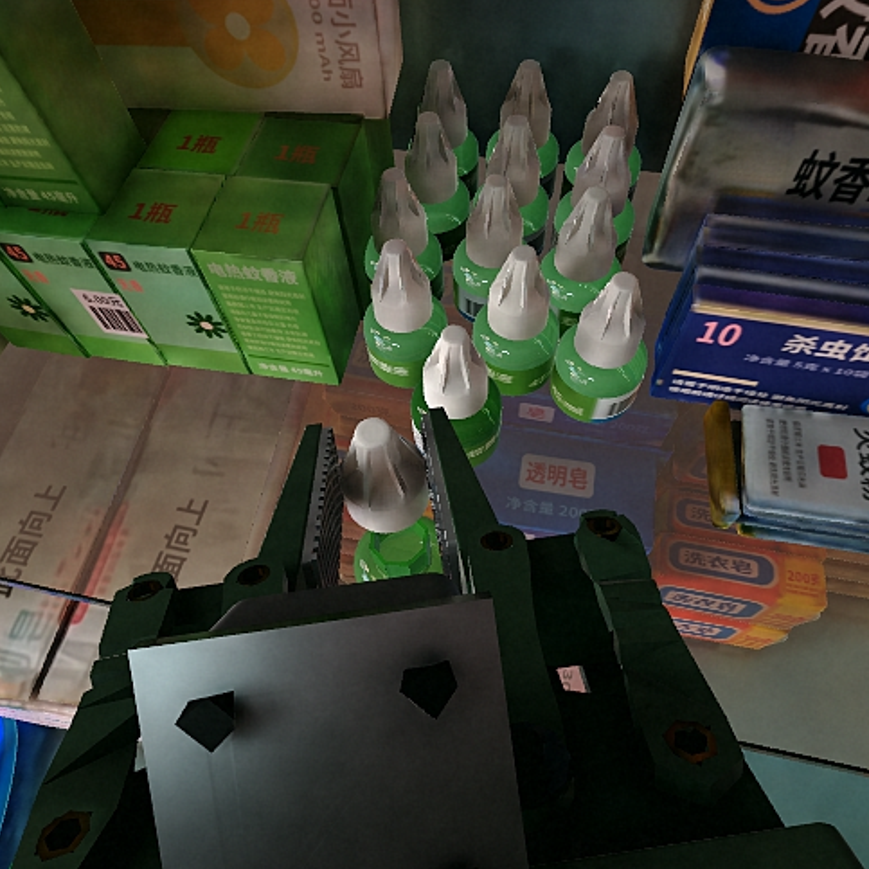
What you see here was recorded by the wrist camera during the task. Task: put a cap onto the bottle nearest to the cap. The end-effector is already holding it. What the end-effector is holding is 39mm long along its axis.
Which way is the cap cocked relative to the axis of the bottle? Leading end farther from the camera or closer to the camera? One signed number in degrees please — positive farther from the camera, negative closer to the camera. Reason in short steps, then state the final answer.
Leading end at [387, 493]
30 mm back along its center line: [376, 448]
If it were straight, that would be at [375, 447]
The difference has a component of 0.9 px closer to the camera
At about 3.17 px/mm, that's 0.9 / 3.17 = 0.3 mm
Its tail end leans asin(0.3 / 30) = 1° that way, so its leading end points farther from the camera
Answer: +1

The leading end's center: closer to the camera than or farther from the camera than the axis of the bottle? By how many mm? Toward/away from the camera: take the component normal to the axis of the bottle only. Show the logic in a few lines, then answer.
Leading end at [387, 493], bottle at [398, 537]
Gap along the axis ≈ 26.9 mm
Pushed straight on, it lands at [396, 524]
Its miss has a component of 13.4 px farther from the camera
Scale that way ≈ 2.66 px/mm
Offset = 13.4 / 2.66 = 5.0 mm
Answer: Farther, 5.0 mm
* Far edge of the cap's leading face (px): [377, 456]
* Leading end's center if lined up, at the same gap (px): [390, 507]
